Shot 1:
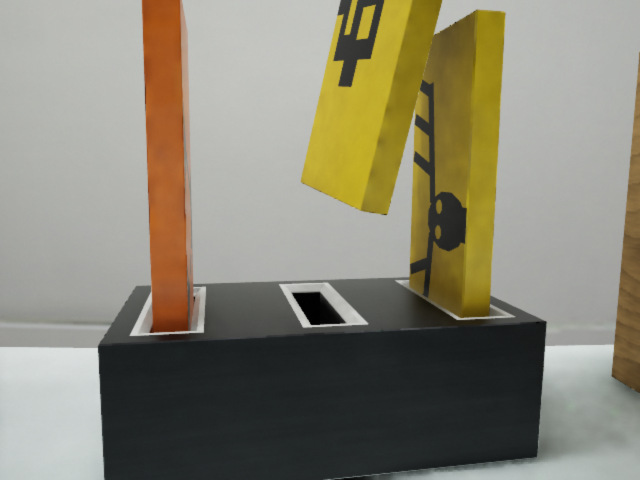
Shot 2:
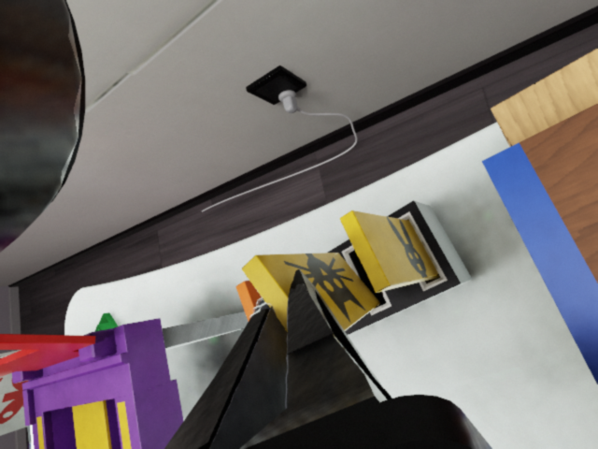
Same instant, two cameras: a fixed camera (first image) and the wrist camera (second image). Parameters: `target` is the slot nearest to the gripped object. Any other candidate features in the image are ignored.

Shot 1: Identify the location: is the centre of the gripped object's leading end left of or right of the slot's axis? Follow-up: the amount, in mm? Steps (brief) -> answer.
Leading end at (339, 197), slot at (317, 301)
Gap along the axis ≈ 25.6 mm
Pushed straight in, it lands at (337, 303)
Its miss has a component of 20.2 px right
Scale that way ≈ 4.1 px/mm
Offset = 20.2 / 4.1 = 4.9 mm
=> 4.9 mm right
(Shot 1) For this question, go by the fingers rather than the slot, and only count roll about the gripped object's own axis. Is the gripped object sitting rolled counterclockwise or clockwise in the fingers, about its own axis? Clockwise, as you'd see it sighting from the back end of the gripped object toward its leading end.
counterclockwise
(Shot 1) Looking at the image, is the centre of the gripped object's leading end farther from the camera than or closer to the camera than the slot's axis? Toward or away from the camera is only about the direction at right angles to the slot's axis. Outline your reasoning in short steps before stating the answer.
Shot 1: leading end at (339, 197), slot at (317, 301)
Shot 2: leading end at (353, 281), slot at (365, 277)
Let g be the gap along the axis, d the offset away from shot 1's camera, and s the offset to the right in shot 1
s ≈ 4.9 mm
In shot 1 it looks 24.5 mm out along the axis: 0.97 g + 0.25 d = 24.5
In shot 2 it looks 0.9 mm across the axis (down is positive): -1.0 d - 0.09 s = 0.9
Solving: g = 25.6 mm, d = -1.3 mm
=> closer
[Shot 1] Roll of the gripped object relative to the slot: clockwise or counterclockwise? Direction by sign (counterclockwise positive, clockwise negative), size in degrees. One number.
13
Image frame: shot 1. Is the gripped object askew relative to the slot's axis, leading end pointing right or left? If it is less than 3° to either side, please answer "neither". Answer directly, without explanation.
left
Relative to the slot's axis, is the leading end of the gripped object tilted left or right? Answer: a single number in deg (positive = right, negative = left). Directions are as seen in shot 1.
-12
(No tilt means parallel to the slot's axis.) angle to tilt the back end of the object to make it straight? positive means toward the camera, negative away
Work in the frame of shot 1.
-3°
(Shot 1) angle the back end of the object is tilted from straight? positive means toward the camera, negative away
+3°
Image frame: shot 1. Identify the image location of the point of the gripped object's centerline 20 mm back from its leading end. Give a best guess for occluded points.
(359, 112)
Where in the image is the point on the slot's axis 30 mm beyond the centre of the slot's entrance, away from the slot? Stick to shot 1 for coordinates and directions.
(318, 178)
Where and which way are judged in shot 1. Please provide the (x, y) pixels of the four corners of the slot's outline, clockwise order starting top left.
(285, 285), (322, 284), (358, 322), (310, 324)
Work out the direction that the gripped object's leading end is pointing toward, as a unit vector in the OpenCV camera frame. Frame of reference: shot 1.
[-0.22, 0.96, 0.19]
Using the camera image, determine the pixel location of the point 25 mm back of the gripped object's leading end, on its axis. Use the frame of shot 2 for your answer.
(341, 285)
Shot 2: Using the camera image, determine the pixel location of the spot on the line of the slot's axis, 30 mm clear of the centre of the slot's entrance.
(341, 281)
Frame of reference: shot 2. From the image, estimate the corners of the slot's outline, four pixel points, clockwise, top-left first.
(344, 253), (358, 244), (387, 304), (372, 311)
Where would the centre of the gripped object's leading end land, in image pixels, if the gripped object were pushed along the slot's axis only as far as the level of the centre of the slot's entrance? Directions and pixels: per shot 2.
(373, 277)
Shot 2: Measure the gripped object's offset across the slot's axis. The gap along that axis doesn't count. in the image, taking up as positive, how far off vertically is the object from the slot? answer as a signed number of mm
-0.9 mm
